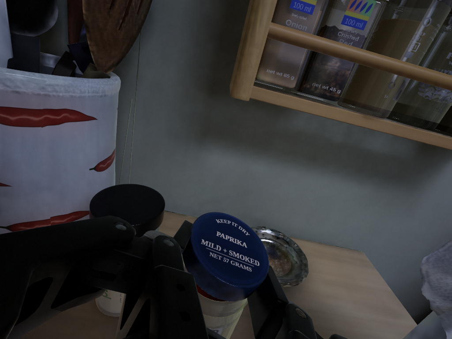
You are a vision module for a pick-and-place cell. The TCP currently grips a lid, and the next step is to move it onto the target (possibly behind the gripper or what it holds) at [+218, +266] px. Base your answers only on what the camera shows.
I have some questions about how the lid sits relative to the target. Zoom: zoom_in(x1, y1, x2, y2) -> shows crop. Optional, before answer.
zoom_in(150, 189, 300, 339)
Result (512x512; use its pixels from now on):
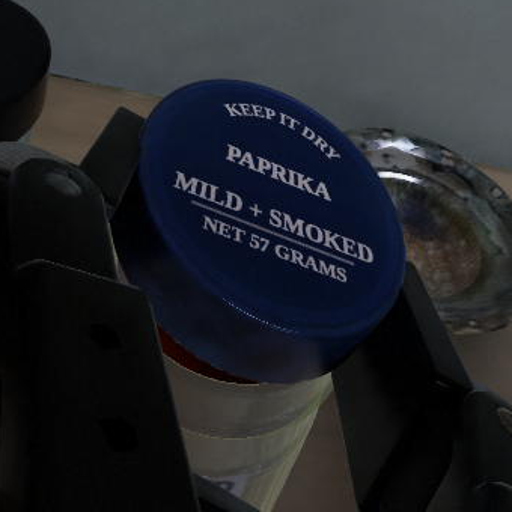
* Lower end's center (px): (246, 232)
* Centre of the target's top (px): (233, 265)
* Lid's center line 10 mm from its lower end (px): (271, 196)
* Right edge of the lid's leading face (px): (371, 306)
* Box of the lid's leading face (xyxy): [108, 119, 371, 384]
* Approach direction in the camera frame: [-0.25, 0.87, 0.42]
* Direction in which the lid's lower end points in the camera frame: [-0.44, 0.79, 0.43]
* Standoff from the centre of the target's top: 8 mm
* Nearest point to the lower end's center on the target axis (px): (244, 235)
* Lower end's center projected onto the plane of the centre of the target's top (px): (235, 261)
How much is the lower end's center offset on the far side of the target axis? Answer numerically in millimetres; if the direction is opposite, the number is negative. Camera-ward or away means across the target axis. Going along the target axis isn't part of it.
1
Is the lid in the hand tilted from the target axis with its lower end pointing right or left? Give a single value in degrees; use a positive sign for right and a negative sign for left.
-12
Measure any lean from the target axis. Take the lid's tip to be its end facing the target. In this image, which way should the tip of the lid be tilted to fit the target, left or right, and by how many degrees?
Right, 12 degrees
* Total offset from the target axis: 1 mm
